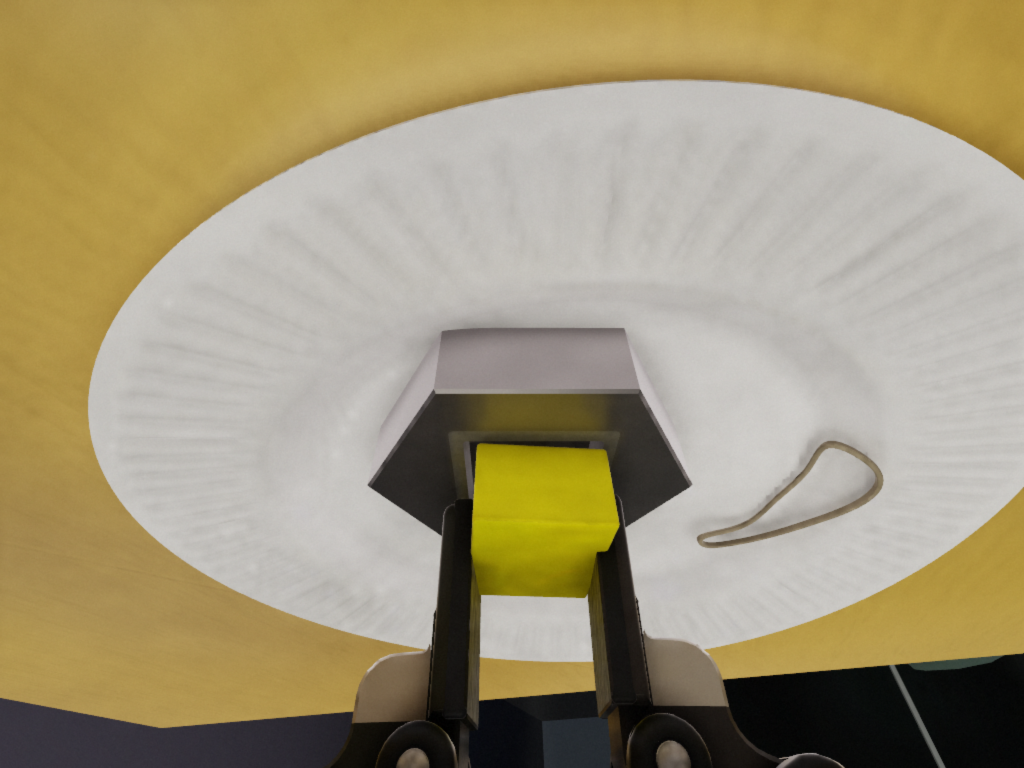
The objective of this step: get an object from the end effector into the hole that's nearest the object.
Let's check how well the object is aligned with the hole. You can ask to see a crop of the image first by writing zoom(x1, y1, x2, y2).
zoom(380, 340, 680, 640)
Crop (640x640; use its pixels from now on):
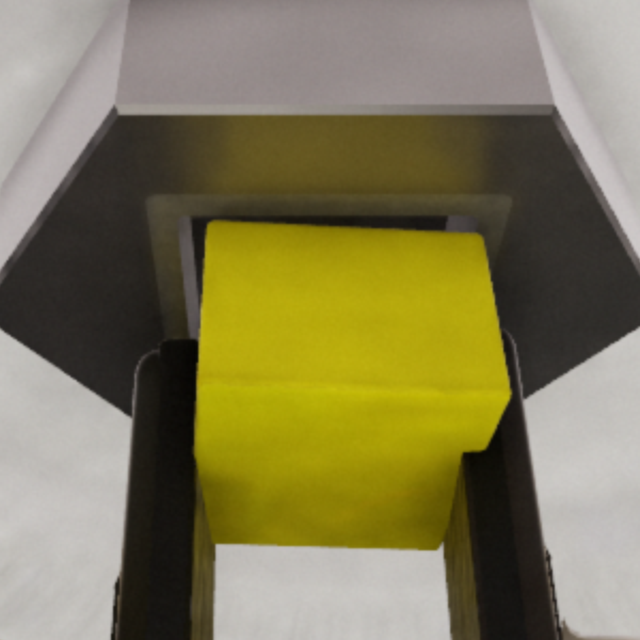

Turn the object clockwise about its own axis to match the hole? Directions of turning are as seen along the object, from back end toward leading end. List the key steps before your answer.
Across its leading end, its midline runs from (202, 313) to (450, 324)
Matched to the hole, that would run from (202, 318) to (452, 319)
So it's rolled about 4° clockwise
=> no

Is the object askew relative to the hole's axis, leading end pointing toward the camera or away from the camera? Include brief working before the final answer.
Leading end at (327, 319)
10 mm back along its center line: (330, 407)
If it were straight, that would be at (331, 408)
The difference has a component of 1.6 px toward the camera
At about 4.78 px/mm, that's 1.6 / 4.78 = 0.3 mm
Its back end leans asin(0.3 / 10) = 2° that way, so its leading end points away from the camera
=> away

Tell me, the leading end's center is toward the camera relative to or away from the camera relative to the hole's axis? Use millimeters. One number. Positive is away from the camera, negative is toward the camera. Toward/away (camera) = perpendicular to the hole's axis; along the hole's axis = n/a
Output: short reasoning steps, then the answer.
Leading end at (327, 319), hole at (321, 314)
Gap along the axis ≈ 1.9 mm
Pushed straight in, it lands at (326, 303)
Its miss has a component of 10.8 px toward the camera
Scale that way ≈ 5.04 px/mm
Offset = 10.8 / 5.04 = 2.1 mm
=> -2.1

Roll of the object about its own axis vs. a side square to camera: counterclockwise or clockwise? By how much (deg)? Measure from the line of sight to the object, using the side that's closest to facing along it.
8 deg clockwise

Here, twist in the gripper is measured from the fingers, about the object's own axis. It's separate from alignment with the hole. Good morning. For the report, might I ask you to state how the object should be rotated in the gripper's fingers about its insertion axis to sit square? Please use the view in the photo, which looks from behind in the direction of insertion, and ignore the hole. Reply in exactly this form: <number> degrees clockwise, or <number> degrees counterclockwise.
7 degrees counterclockwise

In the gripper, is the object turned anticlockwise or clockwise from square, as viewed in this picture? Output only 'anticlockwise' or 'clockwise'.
clockwise

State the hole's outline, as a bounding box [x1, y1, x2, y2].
[176, 216, 479, 392]

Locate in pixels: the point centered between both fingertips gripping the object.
(322, 383)

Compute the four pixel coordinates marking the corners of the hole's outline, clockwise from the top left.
(176, 216), (479, 216), (436, 391), (195, 392)

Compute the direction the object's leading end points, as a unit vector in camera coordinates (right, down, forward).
[0.00, -0.70, 0.71]

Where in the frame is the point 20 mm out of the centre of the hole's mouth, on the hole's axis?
(328, 500)

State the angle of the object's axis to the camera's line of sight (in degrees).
57

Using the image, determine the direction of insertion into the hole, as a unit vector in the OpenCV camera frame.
[-0.01, -0.72, 0.69]
